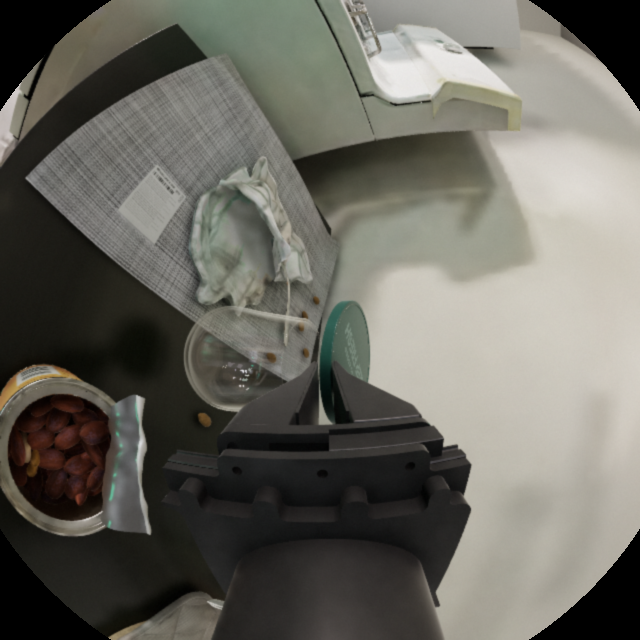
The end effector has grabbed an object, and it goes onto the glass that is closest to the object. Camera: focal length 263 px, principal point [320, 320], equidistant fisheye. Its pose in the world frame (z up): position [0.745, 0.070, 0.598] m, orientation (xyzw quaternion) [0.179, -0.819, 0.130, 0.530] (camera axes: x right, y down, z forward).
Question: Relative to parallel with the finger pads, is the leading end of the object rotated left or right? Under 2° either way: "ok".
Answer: left
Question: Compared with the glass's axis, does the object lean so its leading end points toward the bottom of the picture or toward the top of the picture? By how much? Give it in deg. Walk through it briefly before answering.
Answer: Leading end at [345, 363]
10 mm back along its center line: [359, 364]
If it were straight, that would be at [359, 364]
The difference has a component of 0.2 px toward the bottom of the picture
At about 1.44 px/mm, that's 0.2 / 1.44 = 0.1 mm
Its tail end leans asin(0.1 / 10) = 1° that way, so its leading end points toward the top of the picture
Final answer: up, 1°
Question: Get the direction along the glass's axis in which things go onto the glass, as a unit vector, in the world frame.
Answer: [0.00, 0.00, -1.00]
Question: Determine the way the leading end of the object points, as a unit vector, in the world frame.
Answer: [-0.01, -0.02, -1.00]
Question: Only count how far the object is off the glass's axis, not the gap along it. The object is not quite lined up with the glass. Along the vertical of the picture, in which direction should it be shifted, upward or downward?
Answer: Downward
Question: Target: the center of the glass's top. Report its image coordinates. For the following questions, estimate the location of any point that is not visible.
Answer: [305, 365]
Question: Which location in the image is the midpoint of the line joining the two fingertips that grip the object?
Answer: [326, 371]
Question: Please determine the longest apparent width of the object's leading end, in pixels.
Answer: 125 px
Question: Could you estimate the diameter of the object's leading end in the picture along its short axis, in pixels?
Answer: 43 px
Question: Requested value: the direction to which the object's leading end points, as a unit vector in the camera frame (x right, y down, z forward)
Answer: [-0.91, 0.01, 0.42]
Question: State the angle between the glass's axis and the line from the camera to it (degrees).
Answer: 63°
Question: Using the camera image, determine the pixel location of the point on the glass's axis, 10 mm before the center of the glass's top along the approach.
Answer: [317, 365]
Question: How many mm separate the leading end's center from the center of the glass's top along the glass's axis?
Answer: 31.4 mm
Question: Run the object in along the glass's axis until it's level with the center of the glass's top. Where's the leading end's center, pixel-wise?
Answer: [305, 361]
